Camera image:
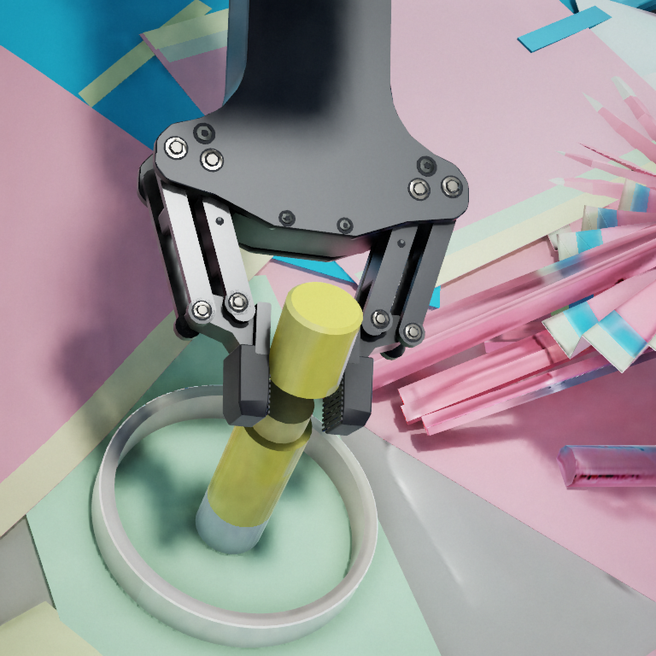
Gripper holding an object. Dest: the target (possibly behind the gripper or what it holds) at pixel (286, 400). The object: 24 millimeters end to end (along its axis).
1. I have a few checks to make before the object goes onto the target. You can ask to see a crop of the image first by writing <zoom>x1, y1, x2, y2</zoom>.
<zoom>170, 290, 420, 540</zoom>
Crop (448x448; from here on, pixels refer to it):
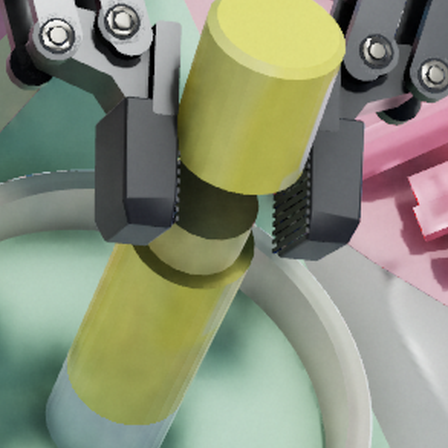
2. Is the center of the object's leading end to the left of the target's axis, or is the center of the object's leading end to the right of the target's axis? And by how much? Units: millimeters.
Right, 0.9 mm
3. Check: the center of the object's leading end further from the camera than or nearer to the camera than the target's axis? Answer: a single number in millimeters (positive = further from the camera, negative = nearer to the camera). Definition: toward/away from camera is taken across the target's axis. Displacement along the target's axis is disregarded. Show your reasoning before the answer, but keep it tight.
Leading end at [238, 146], target at [208, 197]
Gap along the axis ≈ 15.7 mm
Pushed straight on, it lands at [209, 208]
Its miss has a component of 10.1 px nearer to the camera
Scale that way ≈ 4.95 px/mm
Offset = 10.1 / 4.95 = 2.0 mm
Answer: -2.0
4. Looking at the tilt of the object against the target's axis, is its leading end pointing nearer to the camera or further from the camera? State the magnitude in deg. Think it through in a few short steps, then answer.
Leading end at [238, 146]
20 mm back along its center line: [271, 46]
If it were straight, that would be at [277, 63]
The difference has a component of 14.3 px further from the camera
At about 4.98 px/mm, that's 14.3 / 4.98 = 2.9 mm
Its top leans asin(2.9 / 20) = 8° that way, so its leading end points nearer to the camera
Answer: Nearer, 8 degrees
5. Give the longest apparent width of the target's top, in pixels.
105 px
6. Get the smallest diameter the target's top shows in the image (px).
79 px
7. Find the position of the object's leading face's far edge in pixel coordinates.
[257, 107]
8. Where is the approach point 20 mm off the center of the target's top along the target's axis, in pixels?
[245, 117]
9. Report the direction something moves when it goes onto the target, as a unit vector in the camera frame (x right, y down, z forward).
[-0.29, 0.62, 0.72]
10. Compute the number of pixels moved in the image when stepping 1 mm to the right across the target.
6.5
